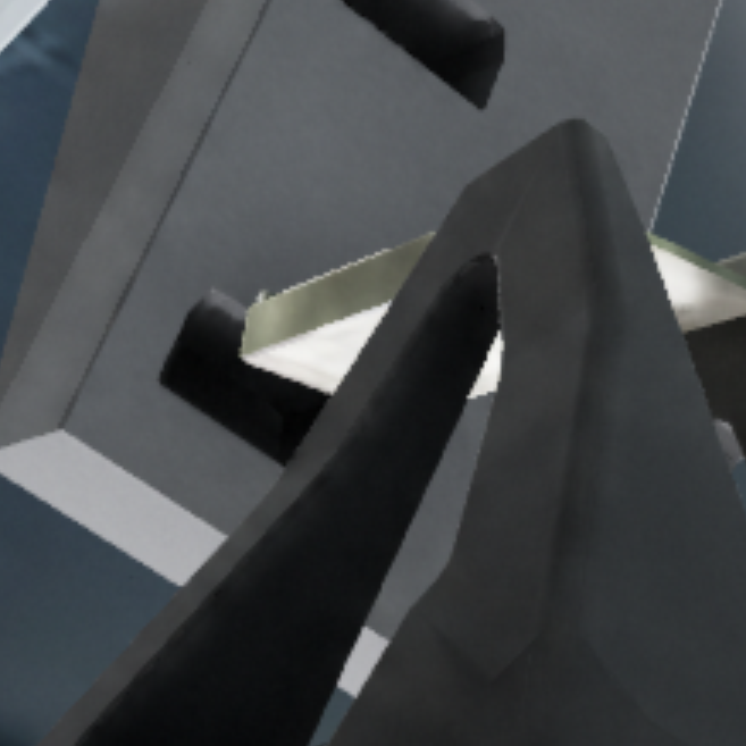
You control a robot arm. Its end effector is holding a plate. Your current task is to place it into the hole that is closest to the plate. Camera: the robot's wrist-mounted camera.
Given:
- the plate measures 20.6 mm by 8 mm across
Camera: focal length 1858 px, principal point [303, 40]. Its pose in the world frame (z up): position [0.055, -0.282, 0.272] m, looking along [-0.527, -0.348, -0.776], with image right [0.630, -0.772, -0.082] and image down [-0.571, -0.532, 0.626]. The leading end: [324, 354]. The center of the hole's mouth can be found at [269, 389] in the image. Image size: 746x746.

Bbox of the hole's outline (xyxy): [158, 292, 362, 498]
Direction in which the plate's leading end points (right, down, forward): [-0.56, 0.33, 0.76]
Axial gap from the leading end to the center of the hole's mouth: 21 mm
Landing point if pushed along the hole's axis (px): [221, 386]
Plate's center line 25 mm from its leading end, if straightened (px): [474, 309]
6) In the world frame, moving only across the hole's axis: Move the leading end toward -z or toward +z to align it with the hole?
-z
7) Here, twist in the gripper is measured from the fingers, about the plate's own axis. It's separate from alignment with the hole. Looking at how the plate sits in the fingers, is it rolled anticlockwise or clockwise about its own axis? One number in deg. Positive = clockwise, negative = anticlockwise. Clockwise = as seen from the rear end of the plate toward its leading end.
-12
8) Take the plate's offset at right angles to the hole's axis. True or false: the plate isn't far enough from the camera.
True
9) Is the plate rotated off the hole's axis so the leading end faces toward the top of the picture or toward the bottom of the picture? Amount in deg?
1 deg down
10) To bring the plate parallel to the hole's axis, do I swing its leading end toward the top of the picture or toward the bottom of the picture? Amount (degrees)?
1 deg up
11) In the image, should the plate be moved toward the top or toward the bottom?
Bottom
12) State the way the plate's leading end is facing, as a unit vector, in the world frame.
[-0.94, -0.01, -0.34]
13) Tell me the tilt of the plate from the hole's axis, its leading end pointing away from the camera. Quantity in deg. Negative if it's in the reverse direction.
0
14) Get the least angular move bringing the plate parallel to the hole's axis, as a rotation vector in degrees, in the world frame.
[0, -1, -1]
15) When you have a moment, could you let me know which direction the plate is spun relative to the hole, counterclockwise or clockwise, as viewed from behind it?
Counterclockwise
